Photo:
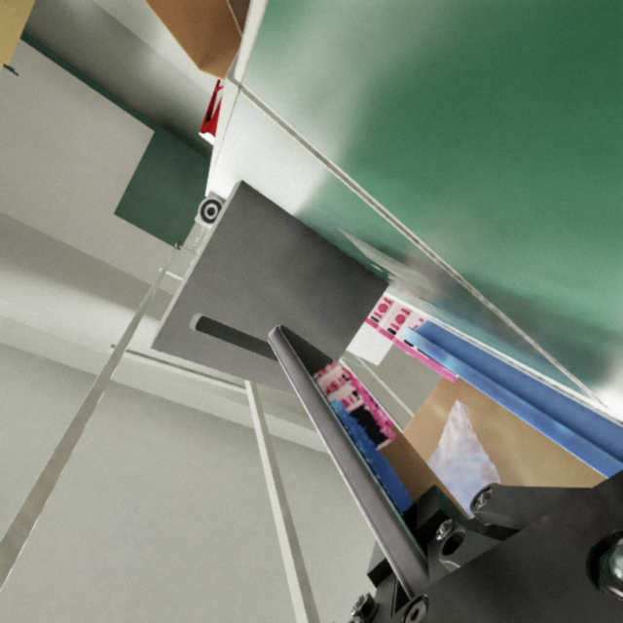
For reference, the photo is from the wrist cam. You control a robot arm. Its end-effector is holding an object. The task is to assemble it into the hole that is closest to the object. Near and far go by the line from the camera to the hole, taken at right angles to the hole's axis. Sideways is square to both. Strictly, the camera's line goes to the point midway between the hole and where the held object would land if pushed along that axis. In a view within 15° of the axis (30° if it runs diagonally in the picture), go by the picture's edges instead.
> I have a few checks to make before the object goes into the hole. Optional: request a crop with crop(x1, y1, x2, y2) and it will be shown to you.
crop(160, 200, 490, 530)
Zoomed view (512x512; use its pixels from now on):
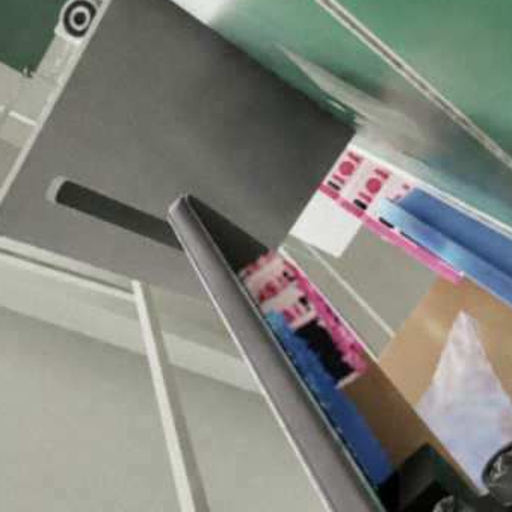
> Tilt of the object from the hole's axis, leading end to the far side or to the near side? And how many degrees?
12° to the near side
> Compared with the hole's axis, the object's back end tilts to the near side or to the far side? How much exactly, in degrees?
12° to the far side
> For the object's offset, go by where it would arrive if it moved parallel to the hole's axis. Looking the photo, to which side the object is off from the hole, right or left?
Right
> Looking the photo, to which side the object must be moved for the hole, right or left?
Left
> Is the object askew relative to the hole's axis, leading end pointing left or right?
Left
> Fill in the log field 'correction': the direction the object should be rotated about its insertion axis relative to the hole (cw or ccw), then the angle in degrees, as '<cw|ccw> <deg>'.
ccw 11
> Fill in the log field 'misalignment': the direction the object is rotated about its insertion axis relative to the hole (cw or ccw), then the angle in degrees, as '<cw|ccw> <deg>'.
cw 11
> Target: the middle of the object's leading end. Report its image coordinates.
(239, 240)
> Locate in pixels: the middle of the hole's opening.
(151, 227)
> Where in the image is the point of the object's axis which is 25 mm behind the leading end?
(274, 289)
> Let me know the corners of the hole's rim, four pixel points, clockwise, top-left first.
(64, 178), (232, 248), (221, 266), (52, 200)
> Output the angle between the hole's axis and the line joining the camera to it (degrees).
30
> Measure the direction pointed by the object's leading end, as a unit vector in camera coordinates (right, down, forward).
[-0.43, -0.50, 0.75]
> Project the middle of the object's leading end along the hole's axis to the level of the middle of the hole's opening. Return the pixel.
(214, 204)
